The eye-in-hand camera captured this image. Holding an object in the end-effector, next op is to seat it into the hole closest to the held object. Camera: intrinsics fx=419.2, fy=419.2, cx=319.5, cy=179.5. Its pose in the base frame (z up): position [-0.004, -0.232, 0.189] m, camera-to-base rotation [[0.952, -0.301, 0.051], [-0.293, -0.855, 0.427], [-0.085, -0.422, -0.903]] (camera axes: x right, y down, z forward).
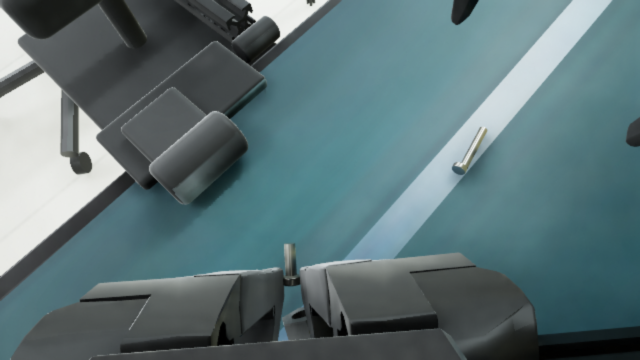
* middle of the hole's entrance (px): [302, 313]
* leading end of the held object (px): [292, 284]
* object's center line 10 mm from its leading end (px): [290, 255]
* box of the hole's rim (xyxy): [291, 309, 312, 318]
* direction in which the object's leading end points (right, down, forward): [0.05, 1.00, 0.00]
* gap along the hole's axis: 10.9 mm
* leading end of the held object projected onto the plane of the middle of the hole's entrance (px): [301, 313]
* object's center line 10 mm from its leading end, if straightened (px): [283, 257]
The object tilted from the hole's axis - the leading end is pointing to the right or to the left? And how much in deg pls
left, 14 degrees
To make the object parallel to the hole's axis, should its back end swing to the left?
yes
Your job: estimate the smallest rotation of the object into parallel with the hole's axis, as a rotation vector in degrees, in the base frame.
[0, -6, 13]
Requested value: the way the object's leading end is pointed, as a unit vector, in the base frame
[-0.25, -0.87, -0.42]
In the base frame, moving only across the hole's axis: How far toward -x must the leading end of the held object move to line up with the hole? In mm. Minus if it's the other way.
-0.2
